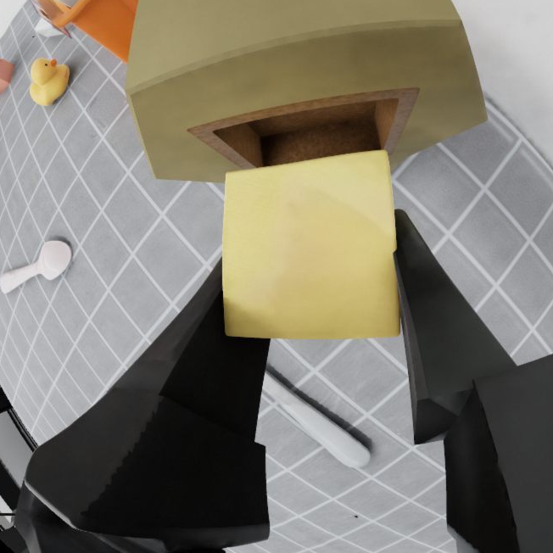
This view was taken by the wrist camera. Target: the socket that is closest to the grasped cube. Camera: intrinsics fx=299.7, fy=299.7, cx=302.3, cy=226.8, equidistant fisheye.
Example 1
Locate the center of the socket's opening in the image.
[316, 142]
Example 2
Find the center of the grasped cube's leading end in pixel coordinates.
[321, 185]
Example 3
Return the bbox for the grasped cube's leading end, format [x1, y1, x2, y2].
[225, 146, 390, 209]
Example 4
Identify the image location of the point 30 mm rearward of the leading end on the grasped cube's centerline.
[327, 307]
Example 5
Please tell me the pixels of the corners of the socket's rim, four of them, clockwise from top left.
[210, 131], [404, 94], [381, 153], [263, 173]
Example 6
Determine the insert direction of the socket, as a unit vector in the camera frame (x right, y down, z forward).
[-0.15, -0.99, 0.06]
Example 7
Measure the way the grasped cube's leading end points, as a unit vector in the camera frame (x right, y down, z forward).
[-0.03, -0.98, 0.20]
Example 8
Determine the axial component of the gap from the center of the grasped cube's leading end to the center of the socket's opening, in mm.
11.5 mm
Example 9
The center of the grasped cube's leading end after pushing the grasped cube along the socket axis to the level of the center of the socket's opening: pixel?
[314, 143]
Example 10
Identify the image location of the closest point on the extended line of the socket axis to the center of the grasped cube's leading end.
[323, 185]
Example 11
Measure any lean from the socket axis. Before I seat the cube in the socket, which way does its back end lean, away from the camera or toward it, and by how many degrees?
Toward the camera, by 8 degrees.
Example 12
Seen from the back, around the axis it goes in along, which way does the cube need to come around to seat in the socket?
Clockwise
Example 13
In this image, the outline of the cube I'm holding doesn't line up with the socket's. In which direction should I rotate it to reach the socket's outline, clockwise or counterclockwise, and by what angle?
Clockwise, 7°.
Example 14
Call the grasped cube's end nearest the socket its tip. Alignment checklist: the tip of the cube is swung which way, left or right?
right
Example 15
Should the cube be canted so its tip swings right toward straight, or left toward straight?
Left
